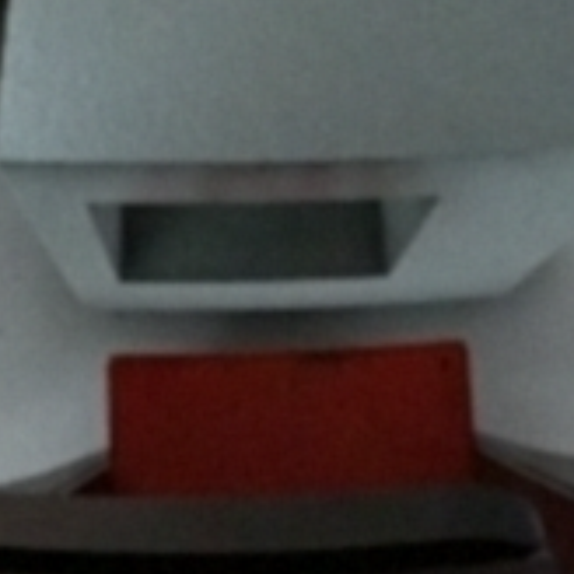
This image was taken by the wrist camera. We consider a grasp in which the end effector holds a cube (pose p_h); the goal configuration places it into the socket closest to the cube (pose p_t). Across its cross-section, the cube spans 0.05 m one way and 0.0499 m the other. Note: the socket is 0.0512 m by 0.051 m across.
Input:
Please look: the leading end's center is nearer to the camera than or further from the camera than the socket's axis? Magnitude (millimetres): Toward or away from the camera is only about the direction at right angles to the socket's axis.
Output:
Hard to tell from this view: somewhere between 6.0 mm nearer and 4.0 mm further. I'd look again from closer, or from another side.

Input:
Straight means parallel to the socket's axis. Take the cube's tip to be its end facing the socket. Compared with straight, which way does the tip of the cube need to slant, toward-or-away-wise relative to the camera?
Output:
Away from the camera

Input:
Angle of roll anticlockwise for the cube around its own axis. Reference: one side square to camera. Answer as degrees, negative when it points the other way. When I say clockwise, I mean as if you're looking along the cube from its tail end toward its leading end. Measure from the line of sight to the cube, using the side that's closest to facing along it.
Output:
0

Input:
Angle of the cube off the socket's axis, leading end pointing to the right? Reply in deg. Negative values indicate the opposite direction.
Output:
0

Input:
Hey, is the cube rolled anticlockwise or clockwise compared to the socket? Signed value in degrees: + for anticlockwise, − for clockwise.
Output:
+4

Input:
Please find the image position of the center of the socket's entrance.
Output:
[258, 248]

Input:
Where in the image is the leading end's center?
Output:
[287, 354]

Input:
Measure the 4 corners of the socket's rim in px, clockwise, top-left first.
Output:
[84, 201], [442, 194], [388, 277], [118, 283]

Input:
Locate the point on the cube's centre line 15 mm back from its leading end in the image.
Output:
[291, 444]

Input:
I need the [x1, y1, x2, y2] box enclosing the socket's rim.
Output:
[84, 194, 442, 283]

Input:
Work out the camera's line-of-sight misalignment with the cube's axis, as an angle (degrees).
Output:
89°

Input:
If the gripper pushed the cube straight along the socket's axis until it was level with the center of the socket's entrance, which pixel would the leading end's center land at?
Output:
[282, 248]
